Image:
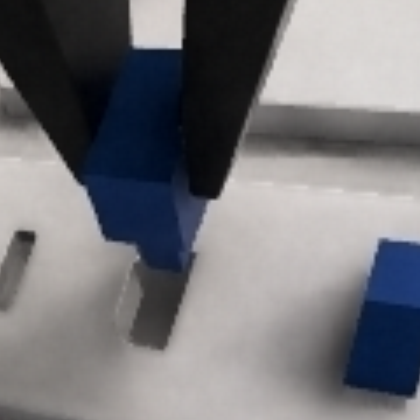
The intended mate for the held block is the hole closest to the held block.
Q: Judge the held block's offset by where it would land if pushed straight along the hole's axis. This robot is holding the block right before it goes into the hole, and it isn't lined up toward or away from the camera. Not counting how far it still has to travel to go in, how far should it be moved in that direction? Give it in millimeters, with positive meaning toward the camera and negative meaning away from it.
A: +5.9 mm
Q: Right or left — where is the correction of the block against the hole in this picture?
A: Left
